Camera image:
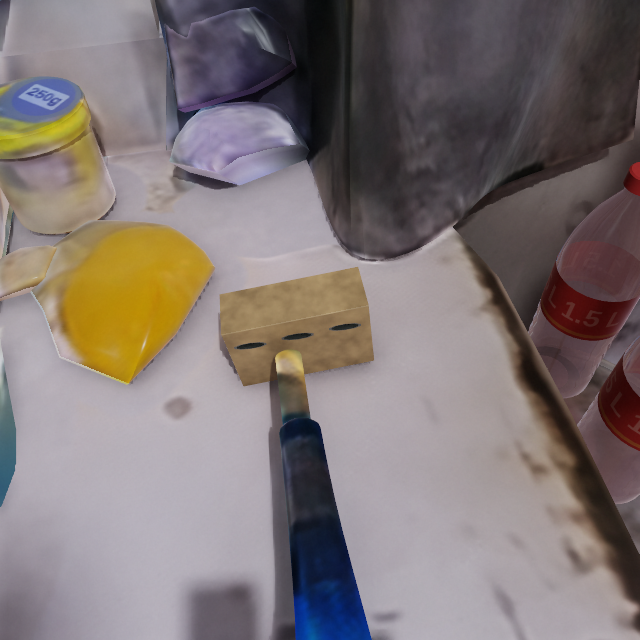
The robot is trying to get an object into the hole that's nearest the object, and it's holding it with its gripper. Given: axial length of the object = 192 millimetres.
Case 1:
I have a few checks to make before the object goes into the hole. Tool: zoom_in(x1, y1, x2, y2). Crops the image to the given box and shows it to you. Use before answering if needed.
zoom_in(210, 310, 330, 430)
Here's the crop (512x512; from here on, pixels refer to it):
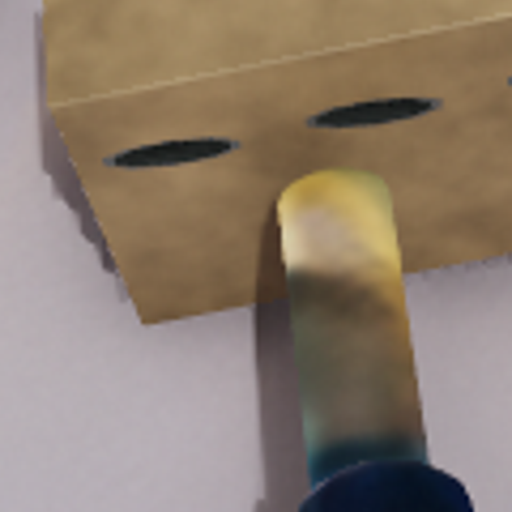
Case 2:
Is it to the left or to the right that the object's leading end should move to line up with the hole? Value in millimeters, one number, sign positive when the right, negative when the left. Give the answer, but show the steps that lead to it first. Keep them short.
Leading end at (330, 170), hole at (374, 112)
Gap along the axis ≈ 6.0 mm
Pushed straight in, it lands at (324, 131)
Its miss has a component of 51.3 px to the left
Scale that way ≈ 8.41 px/mm
Offset = 51.3 / 8.41 = 6.1 mm
Answer: +6.1
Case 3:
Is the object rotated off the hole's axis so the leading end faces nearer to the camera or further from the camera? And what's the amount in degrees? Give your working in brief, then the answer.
If it were straight, the object would be seen about 52° from end-on
It's seen about 43° from end-on
Its back end leans 52 - 43 = 9° nearer to the camera, so its leading end points further from the camera
Answer: Further, 9°
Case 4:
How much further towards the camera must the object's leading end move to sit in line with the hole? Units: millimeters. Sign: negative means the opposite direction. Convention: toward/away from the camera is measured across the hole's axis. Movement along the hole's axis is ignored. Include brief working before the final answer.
Leading end at (330, 170), hole at (374, 112)
Gap along the axis ≈ 6.0 mm
Pushed straight in, it lands at (324, 131)
Its miss has a component of 10.8 px further from the camera
Scale that way ≈ 5.3 px/mm
Offset = 10.8 / 5.3 = 2.0 mm
Answer: +2.0
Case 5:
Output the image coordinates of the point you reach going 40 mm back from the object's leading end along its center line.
(364, 425)
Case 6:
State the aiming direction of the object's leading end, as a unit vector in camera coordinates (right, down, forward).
[-0.13, -0.63, 0.76]
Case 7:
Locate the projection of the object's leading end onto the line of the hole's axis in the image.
(380, 151)
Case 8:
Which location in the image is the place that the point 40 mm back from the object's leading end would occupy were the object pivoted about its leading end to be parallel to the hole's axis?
(370, 461)
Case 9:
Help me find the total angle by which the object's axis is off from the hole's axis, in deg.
9°
